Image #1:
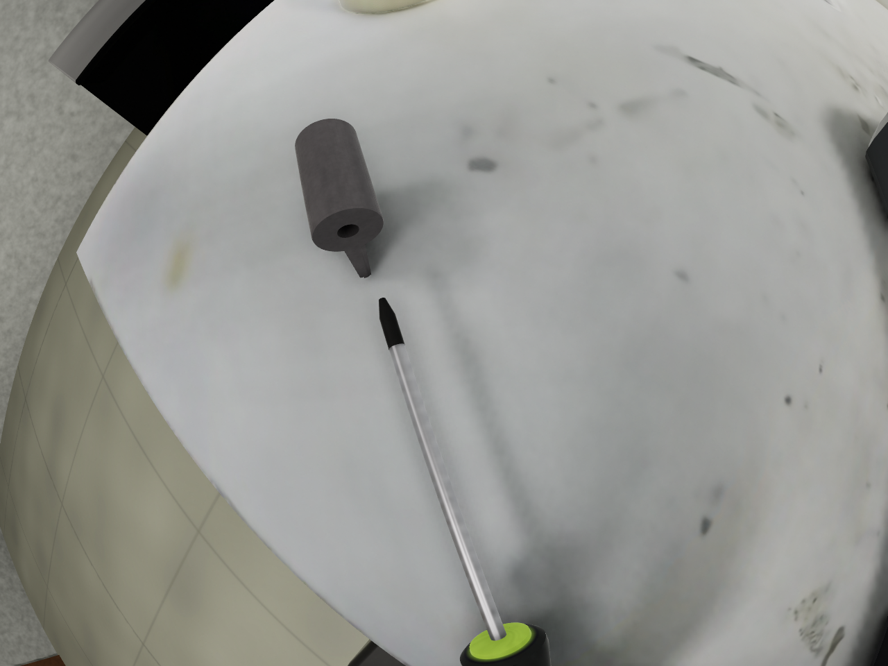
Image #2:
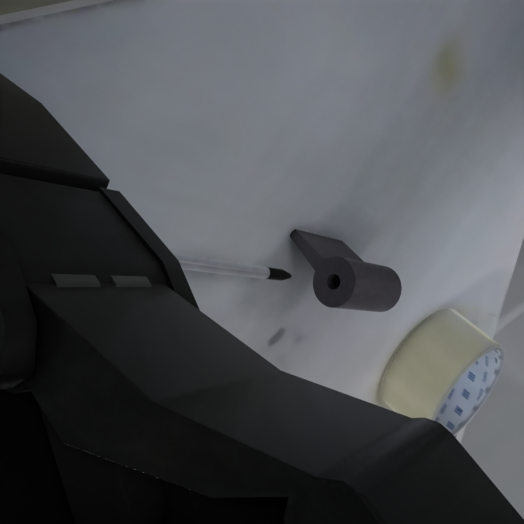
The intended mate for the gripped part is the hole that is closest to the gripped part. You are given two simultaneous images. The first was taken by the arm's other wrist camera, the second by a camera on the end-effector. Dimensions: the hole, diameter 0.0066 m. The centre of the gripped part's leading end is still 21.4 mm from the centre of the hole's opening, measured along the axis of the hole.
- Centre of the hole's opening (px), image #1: [348, 231]
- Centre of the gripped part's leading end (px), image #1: [381, 297]
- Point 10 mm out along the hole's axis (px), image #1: [355, 259]
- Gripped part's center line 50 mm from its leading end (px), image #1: [438, 474]
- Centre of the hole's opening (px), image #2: [333, 281]
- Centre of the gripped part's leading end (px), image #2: [290, 276]
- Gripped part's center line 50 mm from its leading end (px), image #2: [196, 263]
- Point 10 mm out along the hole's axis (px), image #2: [319, 279]
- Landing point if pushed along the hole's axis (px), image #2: [321, 280]
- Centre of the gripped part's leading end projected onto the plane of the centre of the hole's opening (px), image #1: [363, 235]
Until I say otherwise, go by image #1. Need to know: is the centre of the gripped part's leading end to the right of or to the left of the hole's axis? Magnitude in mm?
Right, 4.0 mm
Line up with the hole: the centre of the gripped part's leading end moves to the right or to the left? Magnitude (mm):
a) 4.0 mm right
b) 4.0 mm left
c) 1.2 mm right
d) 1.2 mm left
b
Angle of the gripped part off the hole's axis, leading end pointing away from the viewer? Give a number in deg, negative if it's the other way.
1
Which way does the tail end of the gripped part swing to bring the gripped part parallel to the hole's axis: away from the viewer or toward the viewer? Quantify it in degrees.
Away, 1°
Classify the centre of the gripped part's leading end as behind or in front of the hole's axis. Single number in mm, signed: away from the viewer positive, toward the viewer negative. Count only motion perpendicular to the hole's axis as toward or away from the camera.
4.6
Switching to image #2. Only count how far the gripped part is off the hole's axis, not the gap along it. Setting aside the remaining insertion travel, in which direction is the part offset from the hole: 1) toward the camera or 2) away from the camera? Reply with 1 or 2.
2
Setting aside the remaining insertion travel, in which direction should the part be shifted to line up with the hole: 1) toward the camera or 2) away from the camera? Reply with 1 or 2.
1
